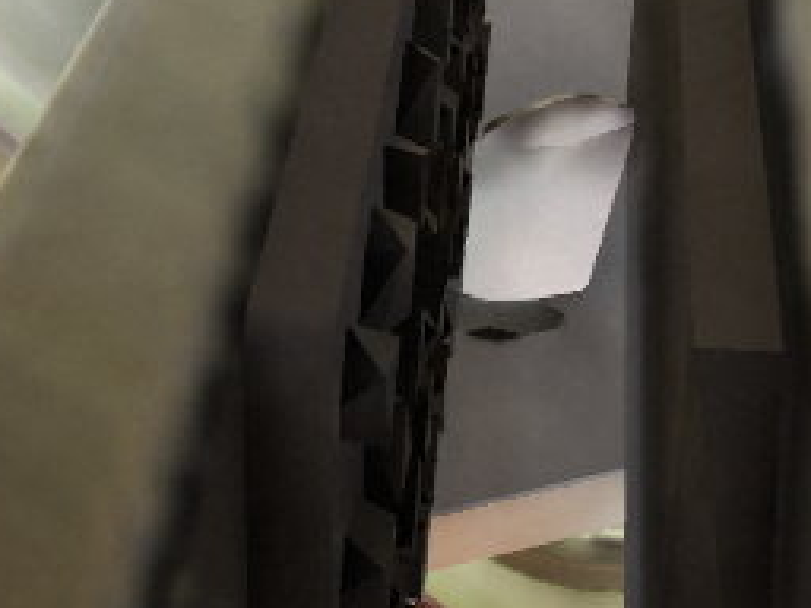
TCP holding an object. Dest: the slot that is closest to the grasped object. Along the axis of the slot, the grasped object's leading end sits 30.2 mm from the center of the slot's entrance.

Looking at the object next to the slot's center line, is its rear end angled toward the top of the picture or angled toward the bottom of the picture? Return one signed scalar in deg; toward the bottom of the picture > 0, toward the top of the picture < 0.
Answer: -13.5
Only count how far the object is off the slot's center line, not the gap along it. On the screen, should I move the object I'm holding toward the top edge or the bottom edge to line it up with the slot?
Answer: top
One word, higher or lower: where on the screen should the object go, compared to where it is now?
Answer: higher
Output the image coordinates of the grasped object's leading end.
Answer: (511, 291)
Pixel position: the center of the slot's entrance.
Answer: (500, 316)
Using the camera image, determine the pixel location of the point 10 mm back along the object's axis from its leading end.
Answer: (542, 187)
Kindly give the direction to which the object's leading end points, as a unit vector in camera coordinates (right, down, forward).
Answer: [-0.18, 0.62, 0.76]
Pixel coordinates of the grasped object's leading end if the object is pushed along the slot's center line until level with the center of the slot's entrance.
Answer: (457, 411)
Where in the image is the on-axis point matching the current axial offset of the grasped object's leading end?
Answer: (563, 173)
